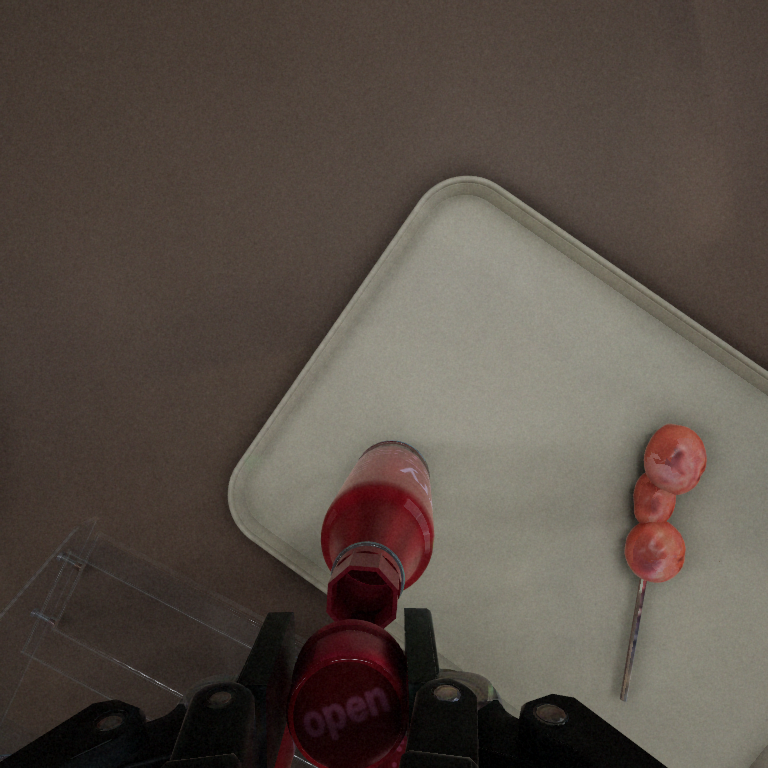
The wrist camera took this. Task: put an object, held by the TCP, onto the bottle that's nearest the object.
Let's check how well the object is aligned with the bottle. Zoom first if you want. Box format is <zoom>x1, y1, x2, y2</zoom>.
<zoom>260, 518, 510, 768</zoom>
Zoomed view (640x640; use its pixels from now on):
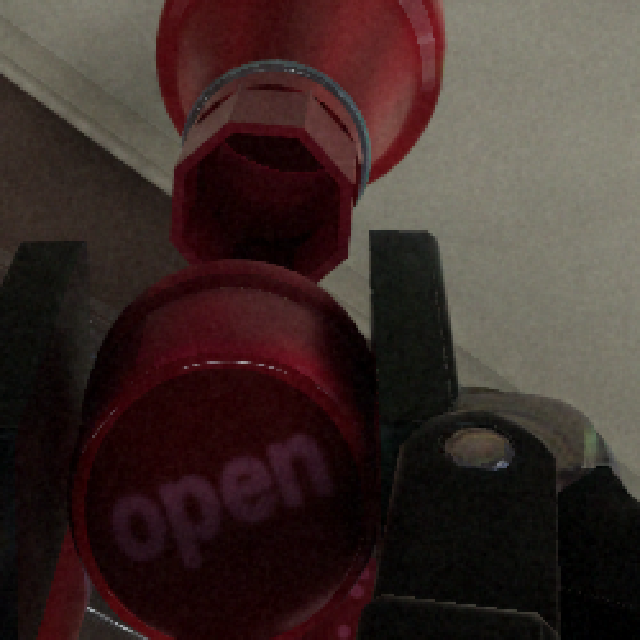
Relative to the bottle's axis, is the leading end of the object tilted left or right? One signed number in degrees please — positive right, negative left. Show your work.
Leading end at (234, 406)
10 mm back along its center line: (228, 460)
If it were straight, that would be at (220, 466)
The difference has a component of 6.2 px right
At about 10.84 px/mm, that's 6.2 / 10.84 = 0.6 mm
Its back end leans asin(0.6 / 10) = 3° that way, so its leading end points left
Final answer: -3
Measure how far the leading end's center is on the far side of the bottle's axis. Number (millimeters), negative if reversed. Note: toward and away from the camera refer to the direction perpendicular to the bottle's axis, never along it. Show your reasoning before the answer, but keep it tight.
Leading end at (234, 406), bottle at (260, 212)
Gap along the axis ≈ 37.0 mm
Pushed straight on, it lands at (270, 241)
Its miss has a component of 26.0 px away from the camera
Scale that way ≈ 7.84 px/mm
Offset = 26.0 / 7.84 = 3.3 mm
Final answer: 3.3
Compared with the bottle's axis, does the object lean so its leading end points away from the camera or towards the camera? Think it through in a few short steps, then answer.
If it were straight, the object would be seen about 30° from end-on
It's seen about 27° from end-on
Its back end leans 30 - 27 = 3° towards the camera, so its leading end points away from the camera
Final answer: Away
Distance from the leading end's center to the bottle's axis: 3.9 mm
